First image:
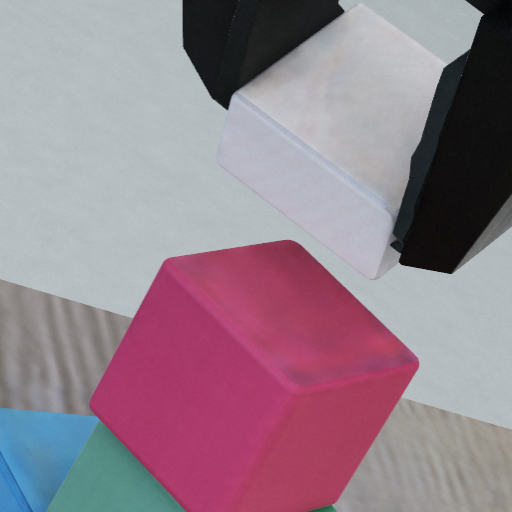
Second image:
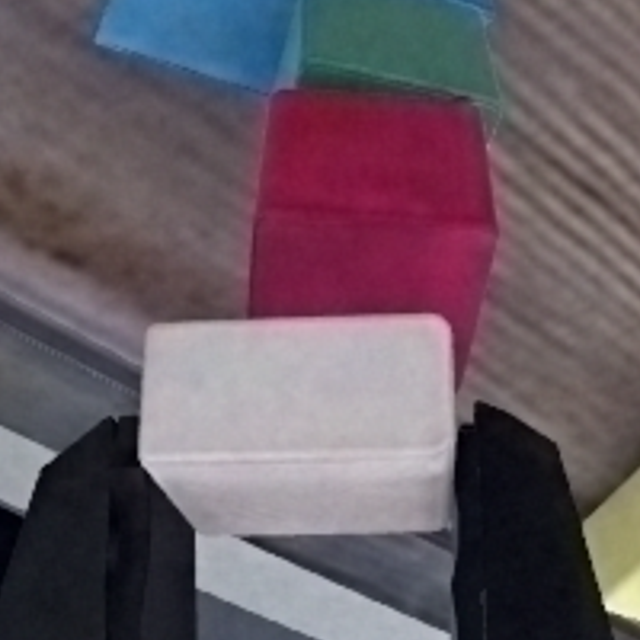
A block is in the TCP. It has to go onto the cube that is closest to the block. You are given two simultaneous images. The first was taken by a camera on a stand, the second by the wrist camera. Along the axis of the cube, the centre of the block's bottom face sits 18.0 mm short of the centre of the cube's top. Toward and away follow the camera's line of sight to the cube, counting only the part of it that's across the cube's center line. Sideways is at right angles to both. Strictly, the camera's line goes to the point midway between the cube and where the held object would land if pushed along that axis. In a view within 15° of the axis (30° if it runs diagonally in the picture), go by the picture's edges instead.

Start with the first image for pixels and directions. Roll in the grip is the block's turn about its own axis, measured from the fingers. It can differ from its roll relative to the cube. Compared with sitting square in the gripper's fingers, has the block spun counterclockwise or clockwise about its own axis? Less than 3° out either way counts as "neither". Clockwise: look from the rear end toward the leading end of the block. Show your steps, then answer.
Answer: Across its leading end, its midline runs from [275, 115] to [437, 236]
Square in the fingers, that would run from [276, 114] to [436, 236]
So it's rolled about 1° counterclockwise
So: neither
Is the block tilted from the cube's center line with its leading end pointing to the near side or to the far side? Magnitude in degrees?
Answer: 22° to the far side
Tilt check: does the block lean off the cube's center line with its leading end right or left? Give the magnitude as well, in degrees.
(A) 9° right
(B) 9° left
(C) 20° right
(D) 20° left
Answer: A
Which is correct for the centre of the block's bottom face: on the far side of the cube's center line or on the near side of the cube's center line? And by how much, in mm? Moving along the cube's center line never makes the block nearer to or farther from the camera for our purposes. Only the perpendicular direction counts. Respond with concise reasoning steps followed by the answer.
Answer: The first image: leading end at [355, 175], cube at [297, 308]
The second image: leading end at [309, 369], cube at [365, 315]
Let g be the gap along the axis, d the offset away from the first image's camera, and s the offset to the right in the first image
s ≈ -2.8 mm
In the first image it looks 20.7 mm out along the axis: 0.88 g + 0.47 d = 20.7
In the second image it looks 5.7 mm out along the axis: 0.67 g - 0.7 d - 0.26 s = 5.7
Solving: g = 18.1 mm, d = 10.2 mm
So: 10.2 mm to the far side
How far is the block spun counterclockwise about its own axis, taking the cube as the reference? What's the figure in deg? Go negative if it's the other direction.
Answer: 10
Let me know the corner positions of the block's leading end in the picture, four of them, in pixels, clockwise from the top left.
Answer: [211, 163], [338, 68], [498, 186], [373, 288]
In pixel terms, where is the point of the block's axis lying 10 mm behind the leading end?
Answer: [370, 128]
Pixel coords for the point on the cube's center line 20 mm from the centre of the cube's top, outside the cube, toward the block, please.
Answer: [362, 200]
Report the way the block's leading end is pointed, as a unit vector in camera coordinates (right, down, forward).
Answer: [-0.11, 0.62, 0.77]
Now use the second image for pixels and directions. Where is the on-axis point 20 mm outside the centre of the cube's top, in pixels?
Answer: [368, 433]
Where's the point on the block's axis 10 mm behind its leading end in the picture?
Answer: [309, 456]
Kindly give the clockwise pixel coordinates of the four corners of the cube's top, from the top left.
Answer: [253, 210], [503, 230], [460, 406], [242, 392]
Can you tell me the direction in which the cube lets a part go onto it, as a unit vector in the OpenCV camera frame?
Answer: [-0.04, -0.73, 0.69]
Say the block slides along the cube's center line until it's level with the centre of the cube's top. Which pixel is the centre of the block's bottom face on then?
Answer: [312, 264]
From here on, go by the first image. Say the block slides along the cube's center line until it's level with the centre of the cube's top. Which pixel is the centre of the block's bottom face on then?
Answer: [298, 270]
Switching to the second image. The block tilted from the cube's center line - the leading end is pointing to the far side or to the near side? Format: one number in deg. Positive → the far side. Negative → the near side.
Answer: -23
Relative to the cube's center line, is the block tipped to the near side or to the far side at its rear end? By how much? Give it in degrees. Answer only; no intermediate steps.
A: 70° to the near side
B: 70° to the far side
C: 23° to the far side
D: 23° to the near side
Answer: C
